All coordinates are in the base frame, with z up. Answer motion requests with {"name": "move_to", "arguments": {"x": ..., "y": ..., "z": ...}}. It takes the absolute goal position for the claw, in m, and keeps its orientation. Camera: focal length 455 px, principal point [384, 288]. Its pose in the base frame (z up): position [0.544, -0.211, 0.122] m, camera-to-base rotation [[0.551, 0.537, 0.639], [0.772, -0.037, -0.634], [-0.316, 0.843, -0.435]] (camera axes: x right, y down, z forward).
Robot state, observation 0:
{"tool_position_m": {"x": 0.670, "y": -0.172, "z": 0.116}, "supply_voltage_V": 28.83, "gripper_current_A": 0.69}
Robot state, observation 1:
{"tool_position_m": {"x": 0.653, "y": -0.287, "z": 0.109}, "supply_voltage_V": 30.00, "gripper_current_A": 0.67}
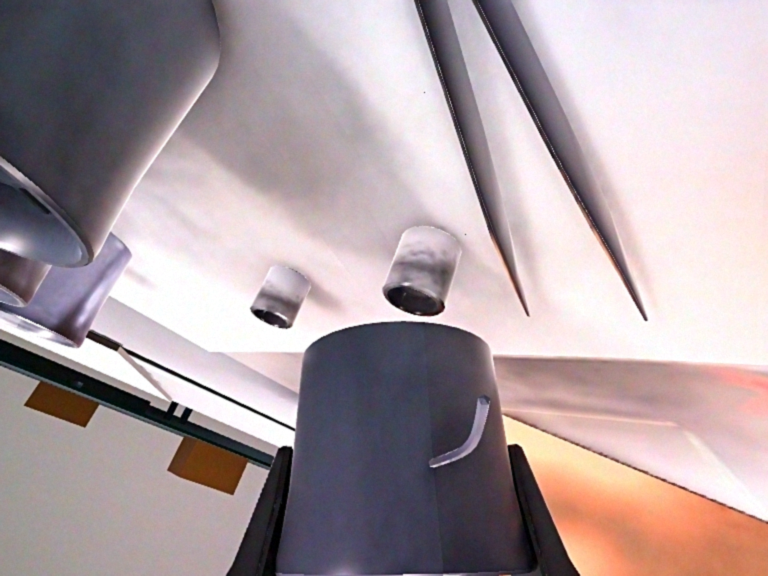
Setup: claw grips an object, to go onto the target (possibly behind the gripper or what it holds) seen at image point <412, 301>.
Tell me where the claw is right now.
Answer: {"x": 0.653, "y": -0.287, "z": 0.109}
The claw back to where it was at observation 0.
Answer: {"name": "move_to", "arguments": {"x": 0.670, "y": -0.172, "z": 0.116}}
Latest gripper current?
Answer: 0.67 A
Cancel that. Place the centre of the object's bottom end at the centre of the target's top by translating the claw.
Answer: {"name": "move_to", "arguments": {"x": 0.644, "y": -0.281, "z": 0.095}}
